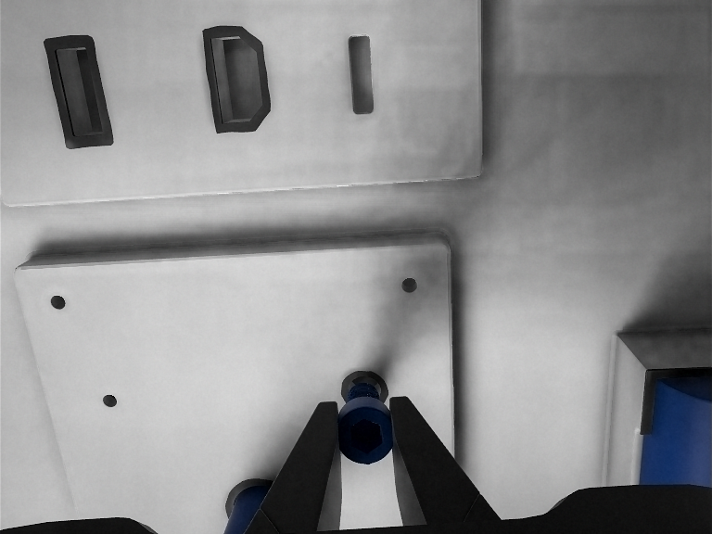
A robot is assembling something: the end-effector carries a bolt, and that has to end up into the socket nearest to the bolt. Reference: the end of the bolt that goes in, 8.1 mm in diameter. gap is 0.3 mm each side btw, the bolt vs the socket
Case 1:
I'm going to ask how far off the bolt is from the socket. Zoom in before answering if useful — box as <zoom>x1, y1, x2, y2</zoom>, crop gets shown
<zoom>280, 350, 460, 530</zoom>
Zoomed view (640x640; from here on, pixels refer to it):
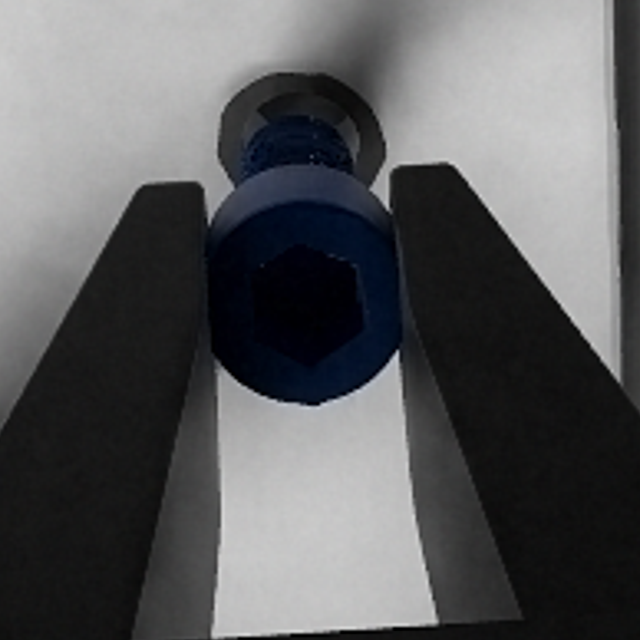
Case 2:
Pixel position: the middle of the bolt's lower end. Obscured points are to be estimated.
[296, 167]
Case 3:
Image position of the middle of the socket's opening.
[300, 145]
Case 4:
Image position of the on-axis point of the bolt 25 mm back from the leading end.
[303, 286]
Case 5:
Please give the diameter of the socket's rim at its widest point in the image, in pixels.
118 px
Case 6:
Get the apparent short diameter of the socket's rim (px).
103 px
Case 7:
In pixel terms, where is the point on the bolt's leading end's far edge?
[293, 223]
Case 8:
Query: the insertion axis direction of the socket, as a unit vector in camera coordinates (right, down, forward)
[0.05, -0.32, 0.95]
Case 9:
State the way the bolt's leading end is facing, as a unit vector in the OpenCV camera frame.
[0.00, -0.08, 1.00]
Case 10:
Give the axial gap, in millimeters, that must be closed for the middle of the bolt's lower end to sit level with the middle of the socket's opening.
3.1 mm
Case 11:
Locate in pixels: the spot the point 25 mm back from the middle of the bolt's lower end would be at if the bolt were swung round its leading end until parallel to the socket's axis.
[282, 380]
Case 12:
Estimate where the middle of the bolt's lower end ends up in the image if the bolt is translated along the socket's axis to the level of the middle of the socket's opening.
[298, 145]
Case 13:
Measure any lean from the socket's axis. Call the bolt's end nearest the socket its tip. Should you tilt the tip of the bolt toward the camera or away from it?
toward
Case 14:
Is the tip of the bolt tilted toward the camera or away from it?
away
